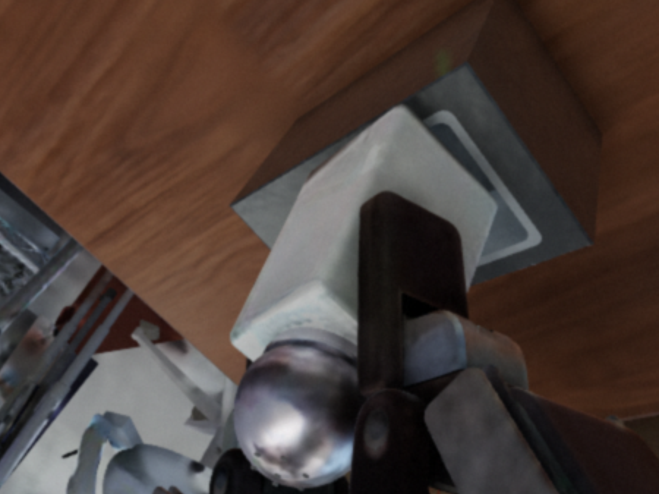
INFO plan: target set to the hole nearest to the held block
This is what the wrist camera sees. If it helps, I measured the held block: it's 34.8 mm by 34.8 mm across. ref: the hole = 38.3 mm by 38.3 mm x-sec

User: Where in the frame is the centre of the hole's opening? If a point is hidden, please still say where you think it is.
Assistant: [426, 210]
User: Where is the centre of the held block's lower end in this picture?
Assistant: [401, 186]
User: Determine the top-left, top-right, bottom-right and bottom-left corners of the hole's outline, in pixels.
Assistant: [328, 183], [444, 119], [532, 238], [412, 282]
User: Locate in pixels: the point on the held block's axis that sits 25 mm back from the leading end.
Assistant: [373, 252]
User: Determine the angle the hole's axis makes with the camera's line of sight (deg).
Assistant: 39
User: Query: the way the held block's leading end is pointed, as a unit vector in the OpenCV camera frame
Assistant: [0.32, -0.63, 0.71]
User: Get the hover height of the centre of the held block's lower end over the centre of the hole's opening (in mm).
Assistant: 3.9
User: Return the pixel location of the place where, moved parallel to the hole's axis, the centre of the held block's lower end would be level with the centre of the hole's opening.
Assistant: [405, 177]
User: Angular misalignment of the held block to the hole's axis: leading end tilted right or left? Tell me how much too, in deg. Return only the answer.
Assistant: 1° left
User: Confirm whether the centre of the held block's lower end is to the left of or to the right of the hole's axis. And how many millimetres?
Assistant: 8.1 mm left
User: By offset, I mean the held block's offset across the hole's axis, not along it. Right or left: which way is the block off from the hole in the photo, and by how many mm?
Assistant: Left, 8.1 mm
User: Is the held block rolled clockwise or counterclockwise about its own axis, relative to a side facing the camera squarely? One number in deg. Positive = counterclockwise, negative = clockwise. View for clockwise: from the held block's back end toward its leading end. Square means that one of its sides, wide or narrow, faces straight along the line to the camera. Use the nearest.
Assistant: -28
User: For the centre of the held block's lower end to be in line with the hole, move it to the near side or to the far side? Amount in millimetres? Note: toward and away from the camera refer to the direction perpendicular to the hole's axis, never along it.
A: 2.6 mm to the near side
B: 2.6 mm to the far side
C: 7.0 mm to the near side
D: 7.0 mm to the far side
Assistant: D
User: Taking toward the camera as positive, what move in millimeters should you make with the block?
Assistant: -7.0 mm
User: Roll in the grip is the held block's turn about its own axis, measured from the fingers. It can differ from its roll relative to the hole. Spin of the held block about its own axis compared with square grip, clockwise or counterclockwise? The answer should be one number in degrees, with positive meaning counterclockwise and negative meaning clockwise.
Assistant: -1
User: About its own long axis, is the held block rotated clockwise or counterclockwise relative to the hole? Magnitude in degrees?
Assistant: 6° counterclockwise
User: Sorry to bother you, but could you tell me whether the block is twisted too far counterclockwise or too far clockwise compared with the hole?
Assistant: Counterclockwise
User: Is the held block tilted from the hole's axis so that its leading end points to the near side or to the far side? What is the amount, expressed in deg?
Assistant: 1° to the near side
